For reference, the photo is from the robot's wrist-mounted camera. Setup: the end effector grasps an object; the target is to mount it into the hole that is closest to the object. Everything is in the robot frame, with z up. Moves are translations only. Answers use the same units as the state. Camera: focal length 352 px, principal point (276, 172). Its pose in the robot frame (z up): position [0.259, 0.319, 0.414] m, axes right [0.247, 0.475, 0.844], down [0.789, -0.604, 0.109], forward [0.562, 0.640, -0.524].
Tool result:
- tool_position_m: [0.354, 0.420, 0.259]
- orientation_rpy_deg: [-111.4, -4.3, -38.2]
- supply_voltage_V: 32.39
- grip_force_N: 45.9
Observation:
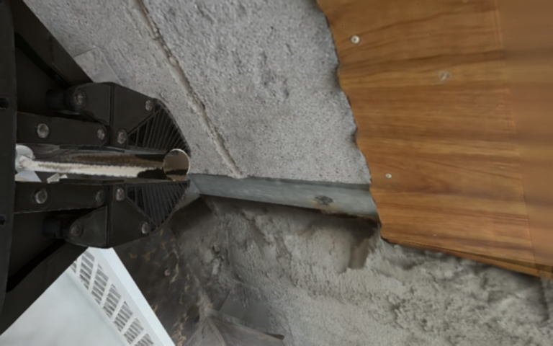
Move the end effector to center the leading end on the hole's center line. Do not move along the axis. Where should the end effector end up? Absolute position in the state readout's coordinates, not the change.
[0.347, 0.418, 0.259]
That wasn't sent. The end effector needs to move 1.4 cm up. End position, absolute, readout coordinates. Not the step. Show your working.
Now at [0.354, 0.420, 0.259]
Move by [0.000, 0.000, 0.014]
x: 0.354 + 0.000 = 0.354
y: 0.420 + 0.000 = 0.420
z: 0.259 + 0.014 = 0.273
So: [0.354, 0.420, 0.273]
